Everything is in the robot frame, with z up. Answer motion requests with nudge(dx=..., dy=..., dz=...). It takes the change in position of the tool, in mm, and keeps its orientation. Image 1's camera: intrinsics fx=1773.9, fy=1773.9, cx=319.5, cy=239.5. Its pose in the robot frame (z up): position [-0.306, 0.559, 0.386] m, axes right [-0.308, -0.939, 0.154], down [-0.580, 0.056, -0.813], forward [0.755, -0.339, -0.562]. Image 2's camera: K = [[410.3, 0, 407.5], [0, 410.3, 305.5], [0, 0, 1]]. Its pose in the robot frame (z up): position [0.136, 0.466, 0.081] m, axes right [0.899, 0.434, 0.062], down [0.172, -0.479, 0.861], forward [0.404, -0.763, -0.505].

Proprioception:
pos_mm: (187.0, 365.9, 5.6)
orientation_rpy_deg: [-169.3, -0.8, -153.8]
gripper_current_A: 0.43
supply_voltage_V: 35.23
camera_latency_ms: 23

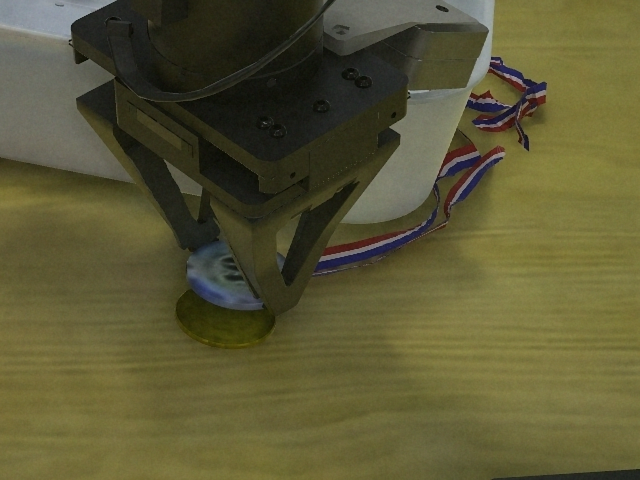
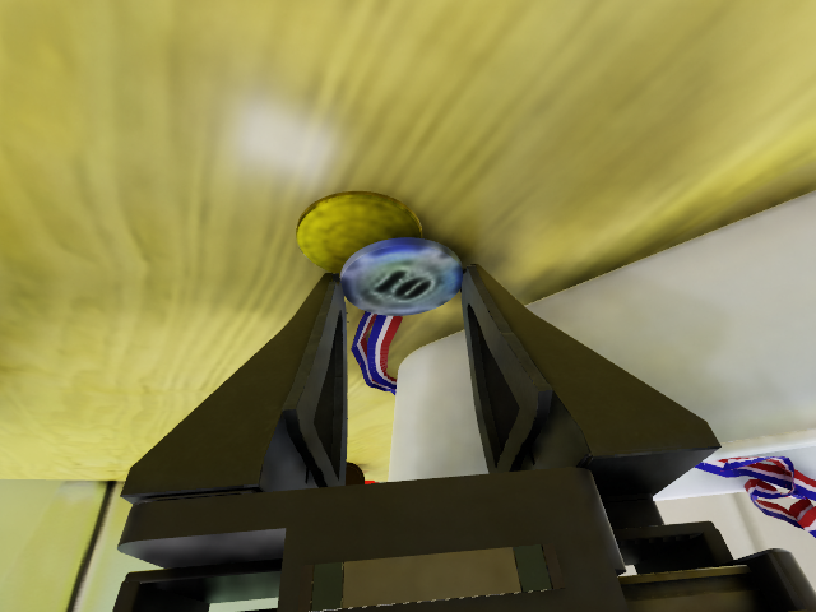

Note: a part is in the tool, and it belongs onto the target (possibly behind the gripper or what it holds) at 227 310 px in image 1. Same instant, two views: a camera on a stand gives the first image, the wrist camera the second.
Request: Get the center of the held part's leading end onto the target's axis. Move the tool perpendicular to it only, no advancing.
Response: nudge(dx=-17.0, dy=9.4, dz=0.0)
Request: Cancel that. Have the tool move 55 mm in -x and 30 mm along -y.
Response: nudge(dx=-55.0, dy=-30.0, dz=0.0)
